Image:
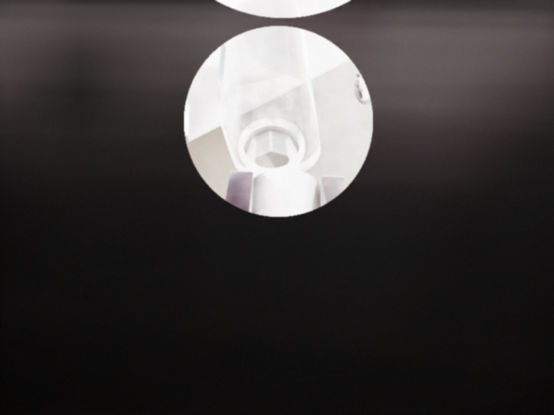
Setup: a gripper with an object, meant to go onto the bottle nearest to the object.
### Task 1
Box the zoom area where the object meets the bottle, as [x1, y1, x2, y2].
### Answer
[190, 60, 370, 240]
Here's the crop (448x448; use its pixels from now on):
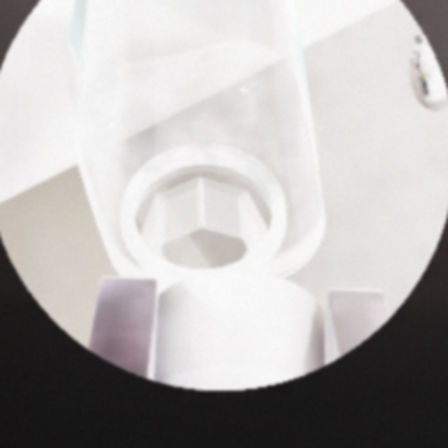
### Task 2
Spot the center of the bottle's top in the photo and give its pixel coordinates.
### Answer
(205,273)
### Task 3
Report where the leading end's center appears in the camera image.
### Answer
(235,325)
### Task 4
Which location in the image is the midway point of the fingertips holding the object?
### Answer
(235,348)
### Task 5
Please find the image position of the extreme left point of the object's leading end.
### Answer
(144,326)
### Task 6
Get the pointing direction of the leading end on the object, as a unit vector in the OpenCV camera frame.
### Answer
[0.01, -0.82, 0.57]
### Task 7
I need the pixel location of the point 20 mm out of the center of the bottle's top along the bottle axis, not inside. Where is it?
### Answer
(208,364)
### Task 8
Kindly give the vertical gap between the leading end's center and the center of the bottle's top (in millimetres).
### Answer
19.8 mm
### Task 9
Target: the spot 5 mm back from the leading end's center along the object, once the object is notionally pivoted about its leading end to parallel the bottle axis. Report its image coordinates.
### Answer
(236,350)
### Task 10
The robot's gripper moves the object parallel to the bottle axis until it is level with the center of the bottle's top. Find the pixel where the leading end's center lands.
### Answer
(230,237)
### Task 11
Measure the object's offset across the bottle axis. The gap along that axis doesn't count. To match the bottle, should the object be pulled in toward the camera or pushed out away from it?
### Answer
Pushed out
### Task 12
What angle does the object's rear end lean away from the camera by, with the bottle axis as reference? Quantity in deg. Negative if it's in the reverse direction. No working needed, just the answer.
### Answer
16
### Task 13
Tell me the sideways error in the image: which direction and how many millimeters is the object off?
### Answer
Right, 3.7 mm
